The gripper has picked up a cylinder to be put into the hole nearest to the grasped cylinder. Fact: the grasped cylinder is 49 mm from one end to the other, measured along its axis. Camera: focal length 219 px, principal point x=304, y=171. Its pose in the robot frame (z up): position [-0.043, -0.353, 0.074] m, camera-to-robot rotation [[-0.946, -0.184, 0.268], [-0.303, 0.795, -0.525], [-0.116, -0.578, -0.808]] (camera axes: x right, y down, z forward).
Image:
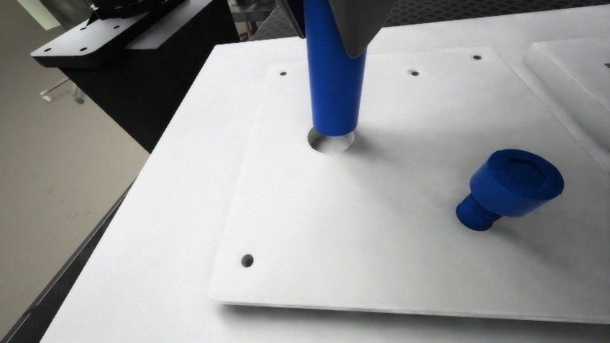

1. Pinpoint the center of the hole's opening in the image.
x=330, y=136

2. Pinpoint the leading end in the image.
x=334, y=121

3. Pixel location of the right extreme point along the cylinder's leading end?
x=357, y=121

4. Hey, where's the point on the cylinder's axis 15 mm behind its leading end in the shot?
x=335, y=82

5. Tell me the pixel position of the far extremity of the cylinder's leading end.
x=334, y=108

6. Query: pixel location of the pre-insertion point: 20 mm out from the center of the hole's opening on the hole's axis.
x=329, y=88

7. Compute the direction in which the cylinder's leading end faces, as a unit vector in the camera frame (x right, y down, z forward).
[0.09, 0.61, 0.78]

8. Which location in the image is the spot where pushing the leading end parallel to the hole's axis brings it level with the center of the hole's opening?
x=334, y=133

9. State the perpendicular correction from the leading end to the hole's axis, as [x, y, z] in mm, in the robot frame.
[1.3, 1.5, 0.0]

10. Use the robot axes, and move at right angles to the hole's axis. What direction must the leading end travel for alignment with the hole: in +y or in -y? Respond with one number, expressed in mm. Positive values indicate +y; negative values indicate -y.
1

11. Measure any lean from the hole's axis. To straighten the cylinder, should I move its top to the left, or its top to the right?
Top to the left

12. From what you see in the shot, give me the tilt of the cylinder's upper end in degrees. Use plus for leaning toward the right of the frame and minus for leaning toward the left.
2°

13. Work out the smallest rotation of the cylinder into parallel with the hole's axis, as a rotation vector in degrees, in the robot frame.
[-3, 1, 0]

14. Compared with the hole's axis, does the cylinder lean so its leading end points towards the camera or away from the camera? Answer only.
Towards

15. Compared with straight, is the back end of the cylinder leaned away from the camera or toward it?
Away from the camera

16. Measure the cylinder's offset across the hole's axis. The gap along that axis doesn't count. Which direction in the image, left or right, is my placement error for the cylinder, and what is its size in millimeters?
Right, 2 mm

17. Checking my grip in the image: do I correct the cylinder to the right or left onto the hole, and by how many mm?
Left, 2 mm
